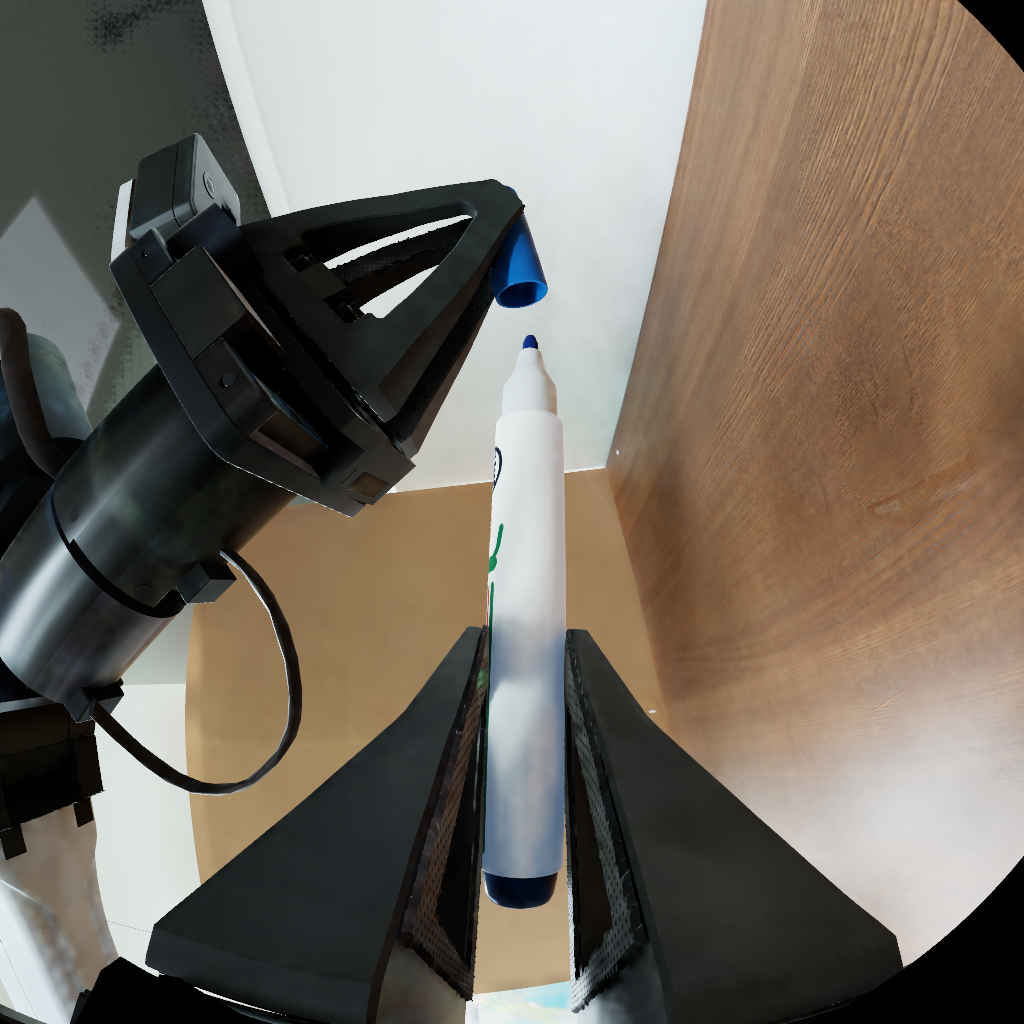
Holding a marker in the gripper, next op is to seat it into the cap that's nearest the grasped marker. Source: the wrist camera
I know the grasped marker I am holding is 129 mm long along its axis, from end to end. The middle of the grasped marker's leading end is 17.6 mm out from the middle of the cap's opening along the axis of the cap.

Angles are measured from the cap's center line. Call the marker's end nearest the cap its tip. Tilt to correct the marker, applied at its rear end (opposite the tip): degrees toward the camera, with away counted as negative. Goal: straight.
-17°

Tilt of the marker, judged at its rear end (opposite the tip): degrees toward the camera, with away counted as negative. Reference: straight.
17°

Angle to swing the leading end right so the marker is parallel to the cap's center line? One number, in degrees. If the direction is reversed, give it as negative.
-11

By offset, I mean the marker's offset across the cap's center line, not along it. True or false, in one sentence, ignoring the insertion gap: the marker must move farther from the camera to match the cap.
True, it must move farther from the camera.

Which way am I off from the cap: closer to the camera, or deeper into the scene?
Closer to the camera.

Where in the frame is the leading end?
(530, 335)

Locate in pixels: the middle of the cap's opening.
(522, 294)

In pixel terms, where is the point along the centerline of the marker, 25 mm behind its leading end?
(529, 416)

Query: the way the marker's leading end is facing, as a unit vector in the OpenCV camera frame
[0.03, -0.93, 0.37]

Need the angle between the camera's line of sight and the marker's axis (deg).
49°

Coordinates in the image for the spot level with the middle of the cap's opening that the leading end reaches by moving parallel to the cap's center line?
(515, 280)
